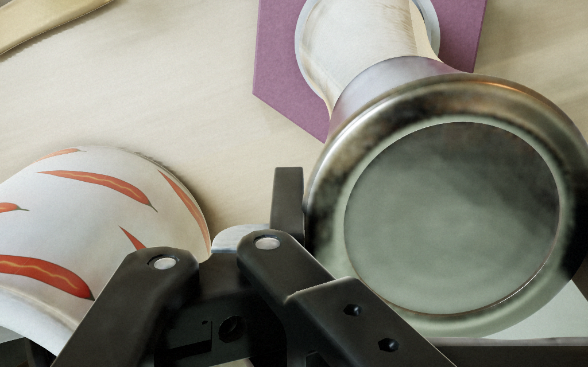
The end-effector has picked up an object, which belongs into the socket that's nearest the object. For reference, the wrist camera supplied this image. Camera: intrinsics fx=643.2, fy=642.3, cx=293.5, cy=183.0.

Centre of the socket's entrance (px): (366, 42)
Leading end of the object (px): (362, 46)
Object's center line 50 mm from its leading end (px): (375, 71)
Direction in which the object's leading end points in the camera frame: [0.00, -0.40, 0.92]
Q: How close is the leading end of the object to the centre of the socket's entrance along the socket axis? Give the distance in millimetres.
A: Hard to tell when looking along the axis: about 0 to 27 mm. A side view would help.
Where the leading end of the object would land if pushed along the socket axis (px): (362, 44)
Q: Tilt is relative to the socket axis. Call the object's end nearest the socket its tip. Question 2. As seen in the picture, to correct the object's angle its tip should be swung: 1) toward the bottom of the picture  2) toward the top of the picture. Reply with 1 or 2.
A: 1
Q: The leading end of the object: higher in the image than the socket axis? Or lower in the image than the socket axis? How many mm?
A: Lower, 1.2 mm
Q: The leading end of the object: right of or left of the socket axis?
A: Left
